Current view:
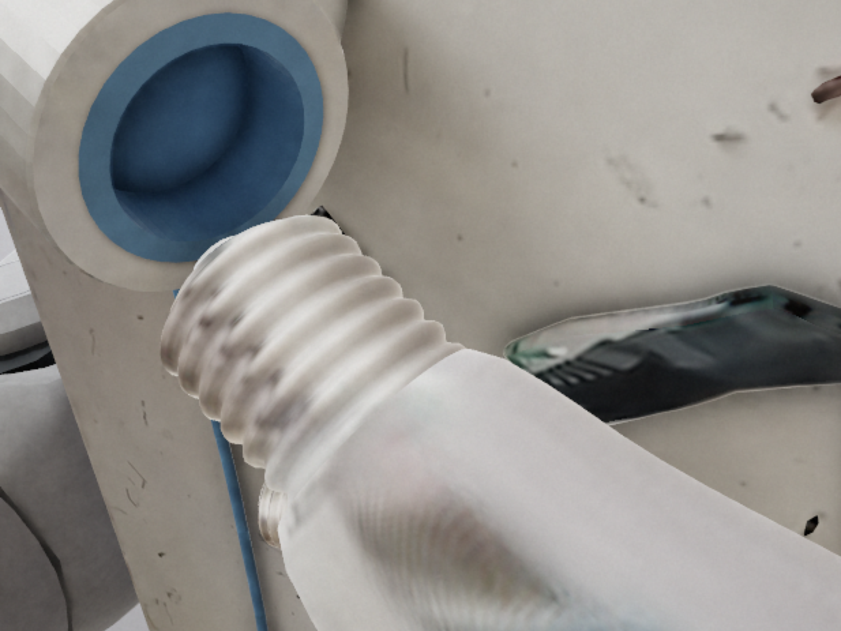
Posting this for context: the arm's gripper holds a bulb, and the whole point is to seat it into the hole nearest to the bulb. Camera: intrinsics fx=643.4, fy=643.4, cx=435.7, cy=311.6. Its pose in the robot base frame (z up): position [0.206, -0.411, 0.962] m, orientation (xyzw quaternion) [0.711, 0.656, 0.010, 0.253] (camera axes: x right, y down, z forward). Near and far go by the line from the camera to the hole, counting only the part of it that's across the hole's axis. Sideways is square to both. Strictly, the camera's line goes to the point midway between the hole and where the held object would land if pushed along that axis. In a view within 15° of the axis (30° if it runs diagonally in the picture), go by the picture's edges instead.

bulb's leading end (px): [219, 257]
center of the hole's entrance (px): [217, 150]
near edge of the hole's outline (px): [147, 78]
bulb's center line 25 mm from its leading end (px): [349, 396]
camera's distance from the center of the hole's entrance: 9.6 cm
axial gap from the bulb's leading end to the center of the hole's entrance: 12.7 mm
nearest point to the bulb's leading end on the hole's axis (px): [275, 199]
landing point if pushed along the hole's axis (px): [164, 205]
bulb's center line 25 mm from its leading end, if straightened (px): [349, 380]
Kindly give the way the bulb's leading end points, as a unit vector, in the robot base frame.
[-0.65, -0.73, -0.24]
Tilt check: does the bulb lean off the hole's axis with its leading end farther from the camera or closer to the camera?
closer
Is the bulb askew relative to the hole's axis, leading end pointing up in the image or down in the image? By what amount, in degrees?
4° up
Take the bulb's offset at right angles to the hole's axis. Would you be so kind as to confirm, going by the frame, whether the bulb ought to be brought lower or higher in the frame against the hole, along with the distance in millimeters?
Higher, 10.4 mm
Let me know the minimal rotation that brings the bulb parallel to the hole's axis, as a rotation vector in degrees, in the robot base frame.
[3, -5, 8]
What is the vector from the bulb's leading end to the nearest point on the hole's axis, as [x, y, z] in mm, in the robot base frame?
[-5.8, 6.2, -6.0]
